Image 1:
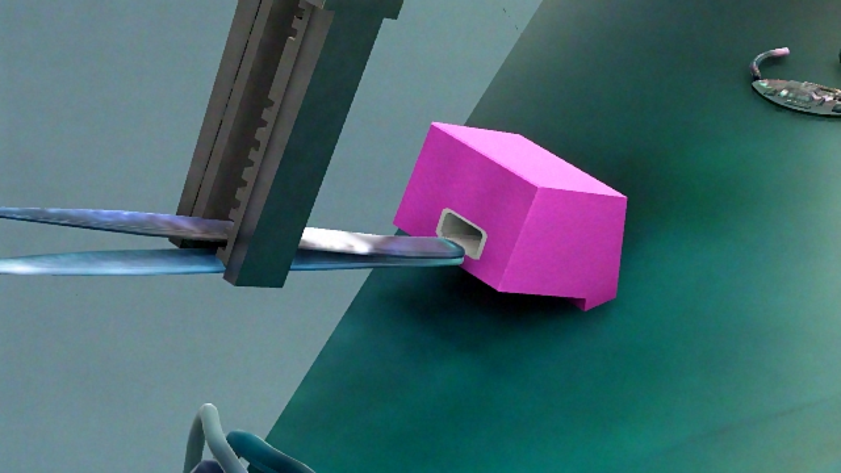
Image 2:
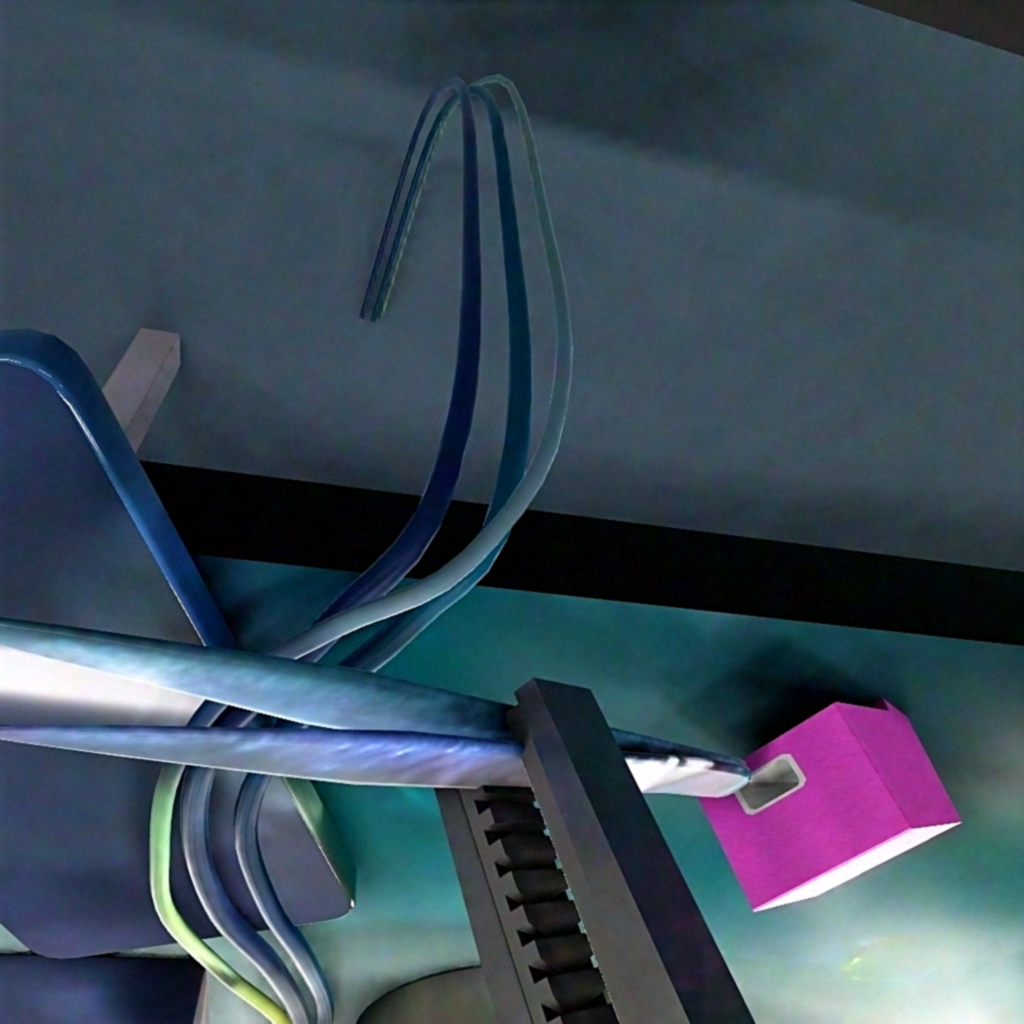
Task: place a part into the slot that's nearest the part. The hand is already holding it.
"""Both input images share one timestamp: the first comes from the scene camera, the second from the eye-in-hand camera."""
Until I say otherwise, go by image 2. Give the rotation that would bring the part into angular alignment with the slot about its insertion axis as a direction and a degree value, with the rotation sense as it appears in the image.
clockwise 3 deg

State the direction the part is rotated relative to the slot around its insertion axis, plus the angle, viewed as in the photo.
counterclockwise, 3°

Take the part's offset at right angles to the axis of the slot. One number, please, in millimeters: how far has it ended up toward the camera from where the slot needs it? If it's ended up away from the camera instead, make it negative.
-4.3 mm

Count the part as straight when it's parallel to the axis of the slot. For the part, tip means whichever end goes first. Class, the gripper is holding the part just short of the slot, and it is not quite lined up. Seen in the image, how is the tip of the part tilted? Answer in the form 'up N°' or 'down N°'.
down 4°

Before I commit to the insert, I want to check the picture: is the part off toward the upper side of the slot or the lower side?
It's off toward the upper side in the picture.

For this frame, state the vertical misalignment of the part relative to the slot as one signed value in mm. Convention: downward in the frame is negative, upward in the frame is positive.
+0.7 mm
